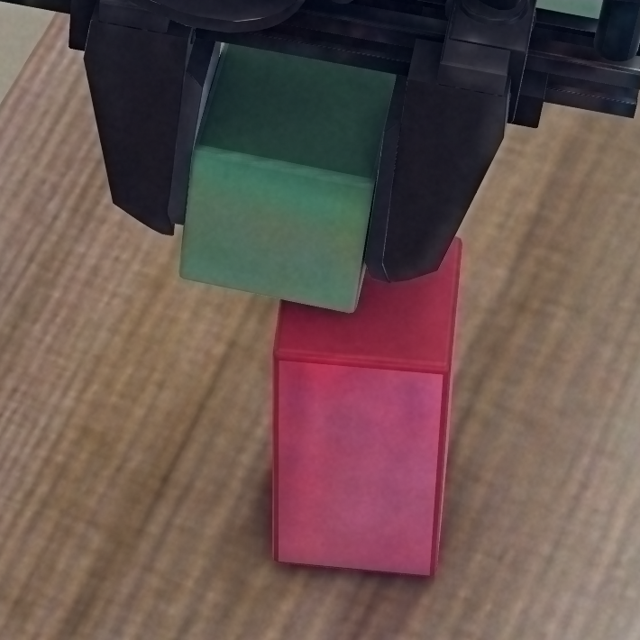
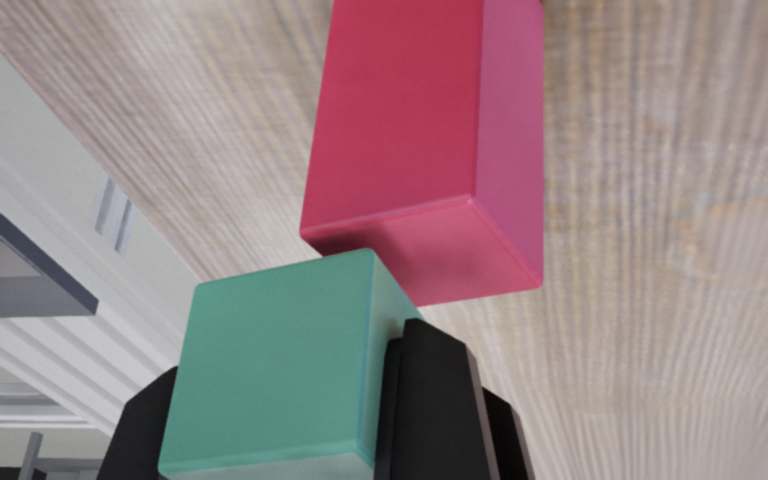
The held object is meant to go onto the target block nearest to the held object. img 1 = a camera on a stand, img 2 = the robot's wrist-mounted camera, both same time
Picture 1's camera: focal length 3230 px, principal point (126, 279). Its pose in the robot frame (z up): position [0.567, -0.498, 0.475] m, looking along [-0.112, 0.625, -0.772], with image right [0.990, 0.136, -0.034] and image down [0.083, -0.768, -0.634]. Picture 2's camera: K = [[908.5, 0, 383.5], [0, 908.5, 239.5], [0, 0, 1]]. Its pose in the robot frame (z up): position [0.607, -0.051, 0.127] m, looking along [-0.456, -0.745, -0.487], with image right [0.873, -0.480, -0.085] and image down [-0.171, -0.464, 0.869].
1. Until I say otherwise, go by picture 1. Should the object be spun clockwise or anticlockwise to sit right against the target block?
anticlockwise
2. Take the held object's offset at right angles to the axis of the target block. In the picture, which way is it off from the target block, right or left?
left
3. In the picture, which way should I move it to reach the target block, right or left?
right
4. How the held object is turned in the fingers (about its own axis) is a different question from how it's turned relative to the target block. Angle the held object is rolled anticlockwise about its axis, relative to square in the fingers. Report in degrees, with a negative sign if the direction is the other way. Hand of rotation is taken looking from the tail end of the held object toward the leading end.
-1
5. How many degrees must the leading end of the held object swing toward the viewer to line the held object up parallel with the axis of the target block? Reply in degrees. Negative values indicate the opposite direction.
-5
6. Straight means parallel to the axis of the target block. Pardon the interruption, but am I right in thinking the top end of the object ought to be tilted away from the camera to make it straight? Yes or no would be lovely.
No
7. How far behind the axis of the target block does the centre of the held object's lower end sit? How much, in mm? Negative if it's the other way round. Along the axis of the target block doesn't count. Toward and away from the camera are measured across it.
5
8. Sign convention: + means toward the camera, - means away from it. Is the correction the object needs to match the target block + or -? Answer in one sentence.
The correction is +.
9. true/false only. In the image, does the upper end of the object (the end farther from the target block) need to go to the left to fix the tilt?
true
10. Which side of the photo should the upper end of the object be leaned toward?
The left.
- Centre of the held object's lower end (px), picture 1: (282, 236)
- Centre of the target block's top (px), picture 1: (369, 292)
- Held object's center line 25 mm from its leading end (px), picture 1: (297, 126)
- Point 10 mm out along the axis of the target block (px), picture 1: (370, 253)
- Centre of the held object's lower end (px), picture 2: (324, 313)
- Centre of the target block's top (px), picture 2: (424, 264)
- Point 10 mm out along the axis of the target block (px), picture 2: (420, 323)
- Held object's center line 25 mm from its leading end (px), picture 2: (308, 467)
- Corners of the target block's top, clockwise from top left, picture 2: (294, 237), (472, 200), (546, 291), (387, 315)
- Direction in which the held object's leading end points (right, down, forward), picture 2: [0.05, -0.81, 0.59]
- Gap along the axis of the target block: 8 mm
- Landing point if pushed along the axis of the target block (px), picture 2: (330, 268)
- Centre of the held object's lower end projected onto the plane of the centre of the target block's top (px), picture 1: (281, 267)
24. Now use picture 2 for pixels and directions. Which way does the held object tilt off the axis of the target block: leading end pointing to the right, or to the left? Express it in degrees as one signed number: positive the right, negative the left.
-1
